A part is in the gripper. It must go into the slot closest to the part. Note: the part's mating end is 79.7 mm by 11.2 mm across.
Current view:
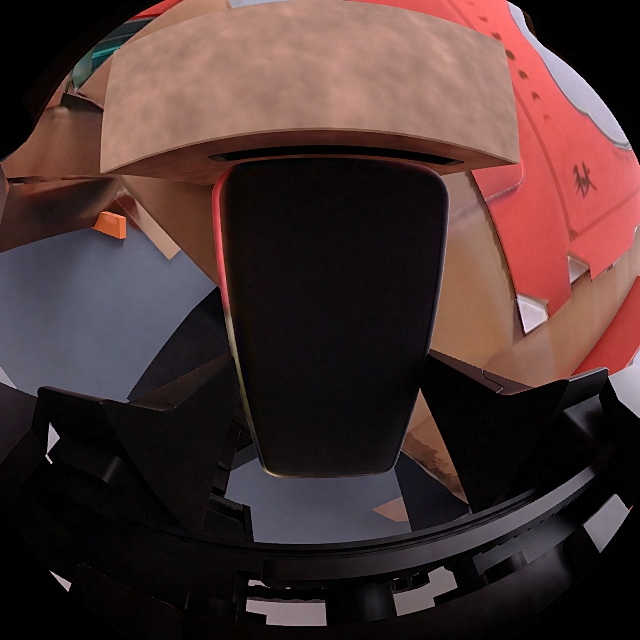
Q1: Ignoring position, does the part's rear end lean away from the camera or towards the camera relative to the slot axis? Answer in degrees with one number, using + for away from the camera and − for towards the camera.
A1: +1
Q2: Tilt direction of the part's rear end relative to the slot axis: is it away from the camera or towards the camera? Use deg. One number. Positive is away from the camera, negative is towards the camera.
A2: +1
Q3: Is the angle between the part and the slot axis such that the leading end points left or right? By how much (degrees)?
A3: 0 degrees
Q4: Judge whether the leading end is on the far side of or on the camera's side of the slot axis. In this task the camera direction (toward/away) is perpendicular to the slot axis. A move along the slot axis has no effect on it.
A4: Camera's side
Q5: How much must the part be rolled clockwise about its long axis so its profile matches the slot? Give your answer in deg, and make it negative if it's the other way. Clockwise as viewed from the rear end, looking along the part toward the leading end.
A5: +1
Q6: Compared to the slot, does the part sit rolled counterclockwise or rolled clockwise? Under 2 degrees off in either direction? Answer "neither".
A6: neither
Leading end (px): (332, 158)
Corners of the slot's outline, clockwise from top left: (216, 154), (457, 160), (441, 164), (228, 160)
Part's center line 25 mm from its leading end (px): (332, 232)
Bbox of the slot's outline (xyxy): [216, 154, 457, 164]
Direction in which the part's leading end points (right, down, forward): [-0.01, -0.91, -0.42]
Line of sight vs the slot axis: 76 degrees
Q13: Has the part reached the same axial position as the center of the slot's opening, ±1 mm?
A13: No
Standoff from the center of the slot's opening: 4 mm
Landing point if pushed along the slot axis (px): (332, 147)
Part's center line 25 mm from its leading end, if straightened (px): (333, 232)
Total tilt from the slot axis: 1 degree
